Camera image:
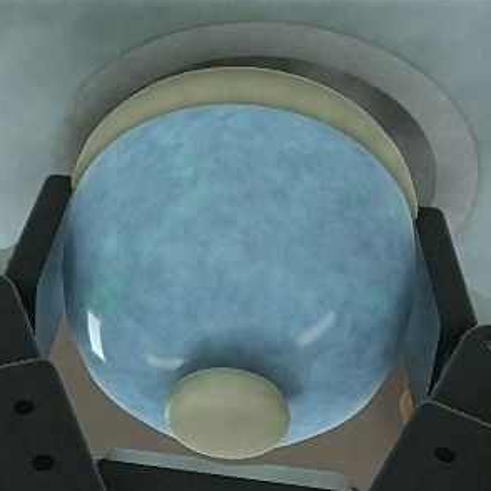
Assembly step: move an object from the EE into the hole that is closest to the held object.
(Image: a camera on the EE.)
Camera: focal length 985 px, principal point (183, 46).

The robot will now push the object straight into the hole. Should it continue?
No. Tilt the object's rear end 8 deg farther from the camera, pivoting on its leading end. Shift the object 3.8 mm right. Then slide it straight in.
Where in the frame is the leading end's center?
(242, 196)
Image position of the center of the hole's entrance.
(262, 182)
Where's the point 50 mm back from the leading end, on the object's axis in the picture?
(226, 421)
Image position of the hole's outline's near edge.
(270, 56)
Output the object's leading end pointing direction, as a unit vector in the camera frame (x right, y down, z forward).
[0.10, -0.55, 0.83]
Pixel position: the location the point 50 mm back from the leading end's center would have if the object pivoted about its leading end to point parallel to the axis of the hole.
(225, 445)
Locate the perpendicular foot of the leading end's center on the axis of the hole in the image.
(261, 198)
